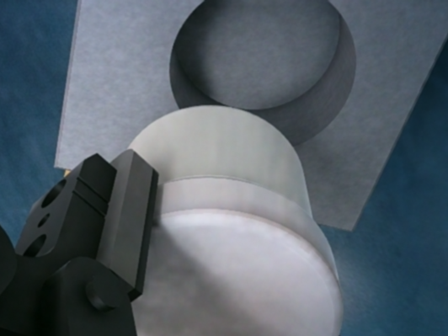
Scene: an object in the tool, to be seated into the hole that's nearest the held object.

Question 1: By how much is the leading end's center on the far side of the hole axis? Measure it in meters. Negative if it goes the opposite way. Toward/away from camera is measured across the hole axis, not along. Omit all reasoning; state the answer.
0.0147

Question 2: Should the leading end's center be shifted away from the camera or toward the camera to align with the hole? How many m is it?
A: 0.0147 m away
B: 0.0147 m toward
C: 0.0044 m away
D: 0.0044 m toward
B

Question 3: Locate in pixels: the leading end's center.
(210,185)

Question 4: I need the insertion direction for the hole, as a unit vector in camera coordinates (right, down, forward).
[0.02, -0.57, 0.82]

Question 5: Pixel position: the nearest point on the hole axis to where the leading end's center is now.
(270,130)

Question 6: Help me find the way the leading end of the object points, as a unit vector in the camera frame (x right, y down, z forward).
[0.03, -0.57, 0.82]

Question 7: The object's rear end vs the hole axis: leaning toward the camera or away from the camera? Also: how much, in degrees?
0°

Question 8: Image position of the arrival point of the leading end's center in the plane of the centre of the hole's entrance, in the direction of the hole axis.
(211,122)

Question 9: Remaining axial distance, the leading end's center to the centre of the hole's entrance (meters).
0.0340 m
